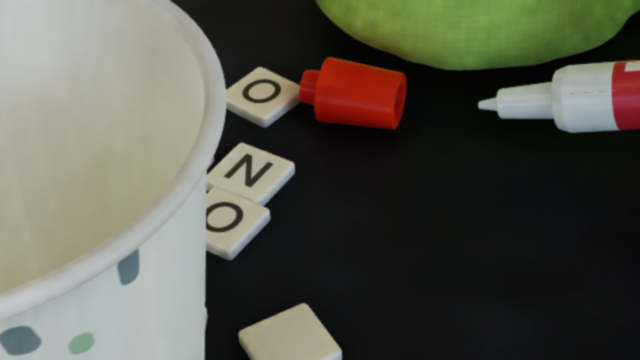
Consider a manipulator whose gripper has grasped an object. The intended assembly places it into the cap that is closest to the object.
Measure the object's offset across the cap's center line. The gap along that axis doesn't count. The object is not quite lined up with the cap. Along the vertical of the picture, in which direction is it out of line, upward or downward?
Upward
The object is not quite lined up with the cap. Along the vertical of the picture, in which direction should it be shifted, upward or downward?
Downward
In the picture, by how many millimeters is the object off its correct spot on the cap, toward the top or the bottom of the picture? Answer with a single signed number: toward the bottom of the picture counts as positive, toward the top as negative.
-2 mm
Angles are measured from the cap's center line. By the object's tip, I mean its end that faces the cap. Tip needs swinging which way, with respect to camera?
Toward the camera.
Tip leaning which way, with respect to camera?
Away from the camera.
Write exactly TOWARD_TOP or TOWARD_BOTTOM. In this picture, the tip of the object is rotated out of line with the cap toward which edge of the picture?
TOWARD_BOTTOM
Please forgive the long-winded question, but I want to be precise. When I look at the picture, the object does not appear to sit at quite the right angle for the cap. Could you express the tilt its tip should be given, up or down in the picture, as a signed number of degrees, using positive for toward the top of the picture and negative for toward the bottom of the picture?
+12.3°
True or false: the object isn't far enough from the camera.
True
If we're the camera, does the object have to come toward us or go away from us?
away from us
